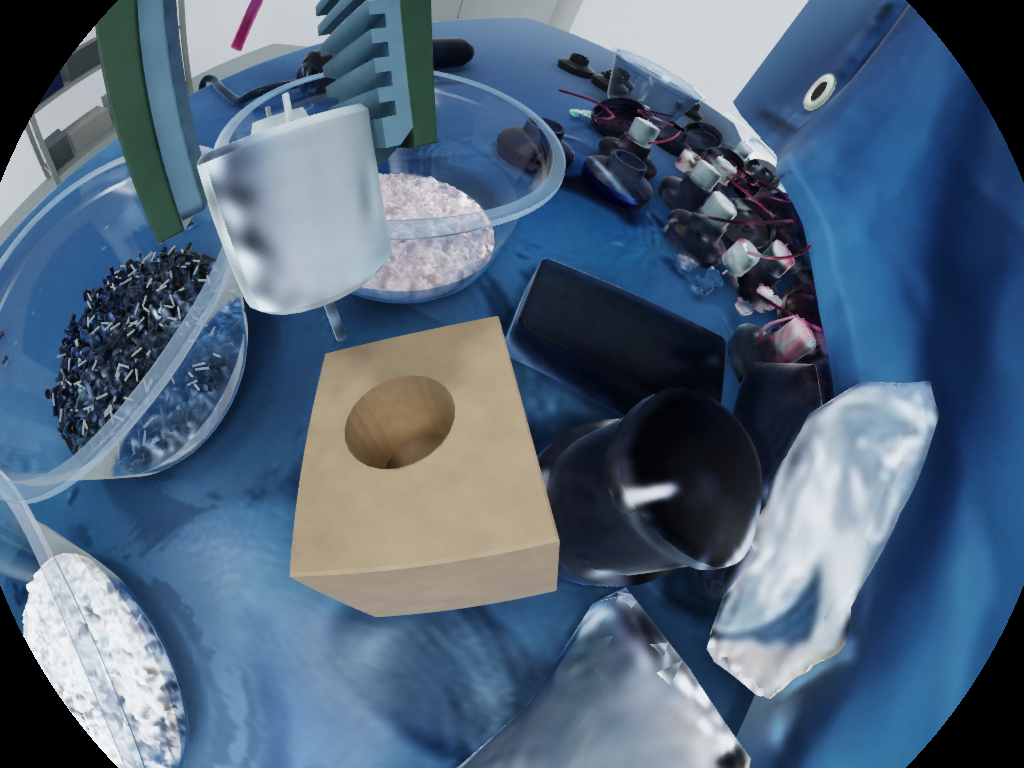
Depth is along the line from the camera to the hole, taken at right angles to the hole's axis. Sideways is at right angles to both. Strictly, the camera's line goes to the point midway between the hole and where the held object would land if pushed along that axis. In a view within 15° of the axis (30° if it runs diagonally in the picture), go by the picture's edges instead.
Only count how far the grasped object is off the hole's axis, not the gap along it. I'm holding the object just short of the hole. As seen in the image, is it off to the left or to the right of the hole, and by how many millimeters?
To the left, 2.9 mm
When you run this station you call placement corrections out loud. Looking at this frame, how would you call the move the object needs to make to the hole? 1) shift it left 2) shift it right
2
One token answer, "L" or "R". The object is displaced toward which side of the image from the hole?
L
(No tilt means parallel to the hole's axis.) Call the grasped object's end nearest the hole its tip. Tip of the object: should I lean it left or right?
Right.
